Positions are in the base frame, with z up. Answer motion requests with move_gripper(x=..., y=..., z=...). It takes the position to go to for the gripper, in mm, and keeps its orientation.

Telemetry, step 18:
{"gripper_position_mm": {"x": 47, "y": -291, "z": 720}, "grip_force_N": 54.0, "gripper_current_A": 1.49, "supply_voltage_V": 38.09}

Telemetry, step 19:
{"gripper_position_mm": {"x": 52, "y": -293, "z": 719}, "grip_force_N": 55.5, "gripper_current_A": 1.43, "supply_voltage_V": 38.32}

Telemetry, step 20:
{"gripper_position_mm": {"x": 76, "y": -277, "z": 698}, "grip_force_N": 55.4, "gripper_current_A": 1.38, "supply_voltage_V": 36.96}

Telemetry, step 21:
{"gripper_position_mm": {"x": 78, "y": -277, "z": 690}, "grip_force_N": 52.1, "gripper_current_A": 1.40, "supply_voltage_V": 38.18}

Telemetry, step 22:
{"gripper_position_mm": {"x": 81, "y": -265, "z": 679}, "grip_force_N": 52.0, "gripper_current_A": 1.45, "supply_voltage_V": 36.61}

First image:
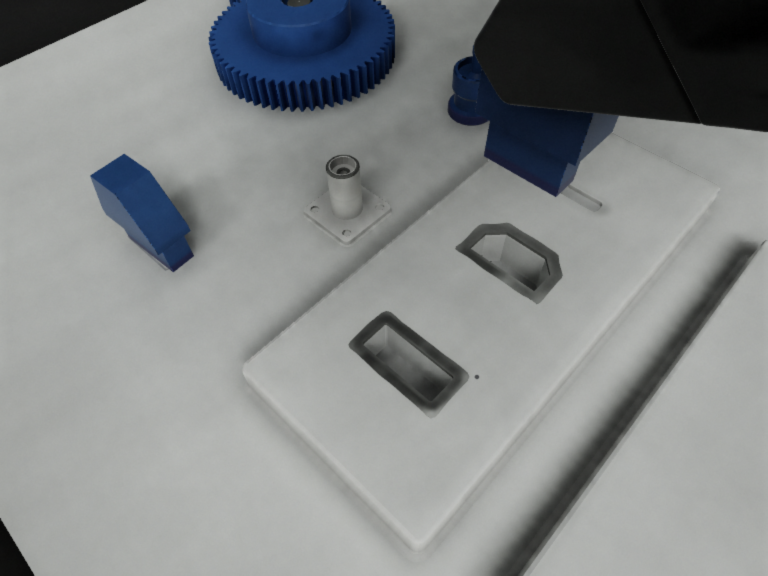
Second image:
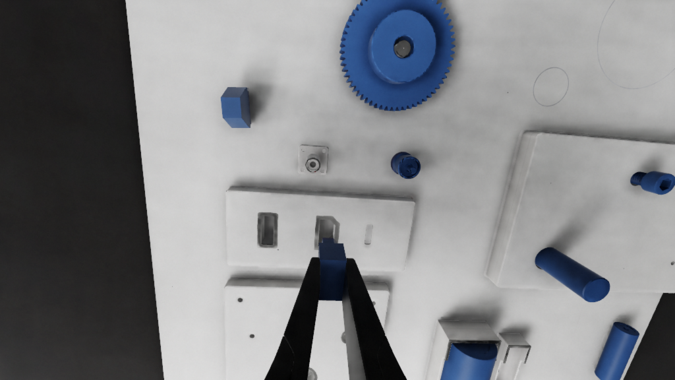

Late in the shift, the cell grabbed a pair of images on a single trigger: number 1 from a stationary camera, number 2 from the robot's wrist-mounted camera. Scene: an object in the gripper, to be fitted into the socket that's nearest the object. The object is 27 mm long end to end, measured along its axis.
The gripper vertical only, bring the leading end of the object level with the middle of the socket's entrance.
move_gripper(x=81, y=-265, z=652)
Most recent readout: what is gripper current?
1.45 A
